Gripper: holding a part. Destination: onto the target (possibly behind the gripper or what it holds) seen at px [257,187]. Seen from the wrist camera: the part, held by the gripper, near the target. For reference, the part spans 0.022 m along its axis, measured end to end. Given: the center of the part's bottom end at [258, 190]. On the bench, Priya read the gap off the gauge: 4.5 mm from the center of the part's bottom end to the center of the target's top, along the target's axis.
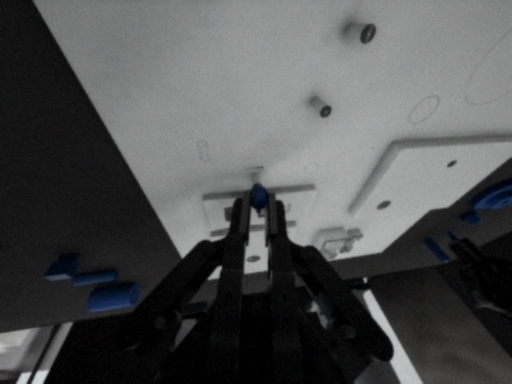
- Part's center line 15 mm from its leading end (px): [258, 204]
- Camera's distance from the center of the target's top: 15.7 cm
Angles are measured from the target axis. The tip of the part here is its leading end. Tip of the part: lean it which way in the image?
Left
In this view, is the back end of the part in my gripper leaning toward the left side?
Yes
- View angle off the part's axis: 49°
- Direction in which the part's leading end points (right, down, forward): [0.04, -0.76, 0.65]
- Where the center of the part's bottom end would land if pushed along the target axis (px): [257, 187]
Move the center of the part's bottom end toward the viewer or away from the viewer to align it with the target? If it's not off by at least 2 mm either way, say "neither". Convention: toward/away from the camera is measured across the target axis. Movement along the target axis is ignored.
neither
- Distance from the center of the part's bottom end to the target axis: 0.5 mm
